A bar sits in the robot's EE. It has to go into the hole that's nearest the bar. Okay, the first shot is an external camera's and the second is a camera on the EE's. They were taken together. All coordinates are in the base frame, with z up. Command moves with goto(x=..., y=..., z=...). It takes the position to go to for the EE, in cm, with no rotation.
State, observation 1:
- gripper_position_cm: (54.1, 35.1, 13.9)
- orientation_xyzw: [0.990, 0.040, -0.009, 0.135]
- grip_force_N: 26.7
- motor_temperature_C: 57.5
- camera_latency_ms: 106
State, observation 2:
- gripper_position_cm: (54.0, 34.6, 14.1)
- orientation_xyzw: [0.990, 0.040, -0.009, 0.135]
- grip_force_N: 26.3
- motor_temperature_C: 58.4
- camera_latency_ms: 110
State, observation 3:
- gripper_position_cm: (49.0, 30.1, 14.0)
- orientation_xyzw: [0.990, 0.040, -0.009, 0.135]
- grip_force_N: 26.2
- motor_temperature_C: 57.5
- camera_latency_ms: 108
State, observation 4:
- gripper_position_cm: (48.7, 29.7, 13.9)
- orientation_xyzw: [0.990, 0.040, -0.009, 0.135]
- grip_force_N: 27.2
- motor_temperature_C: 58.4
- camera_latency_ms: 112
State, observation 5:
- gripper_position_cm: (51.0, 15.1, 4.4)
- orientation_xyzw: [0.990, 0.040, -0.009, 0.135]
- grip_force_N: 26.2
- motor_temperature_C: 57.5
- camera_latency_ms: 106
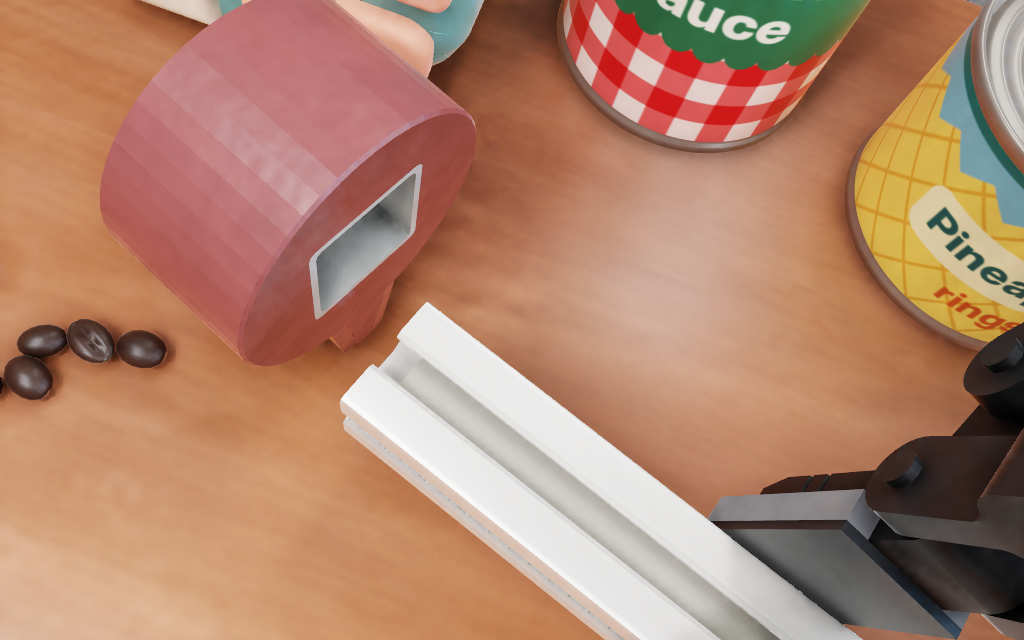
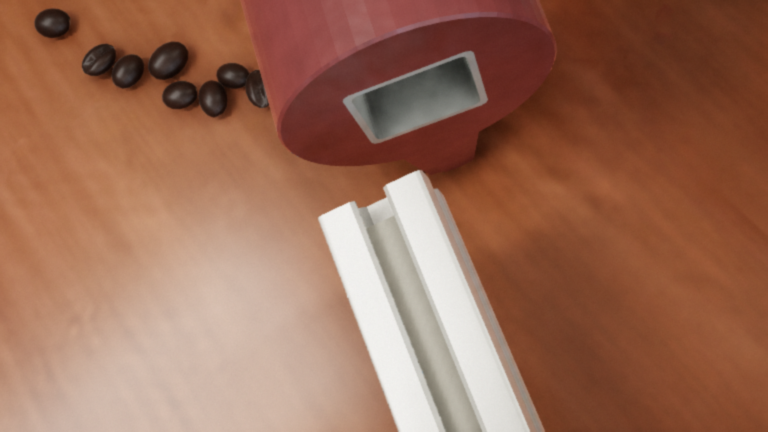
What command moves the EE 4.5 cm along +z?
goto(x=51.0, y=15.1, z=8.9)

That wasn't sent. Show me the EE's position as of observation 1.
(54.1, 35.1, 13.9)
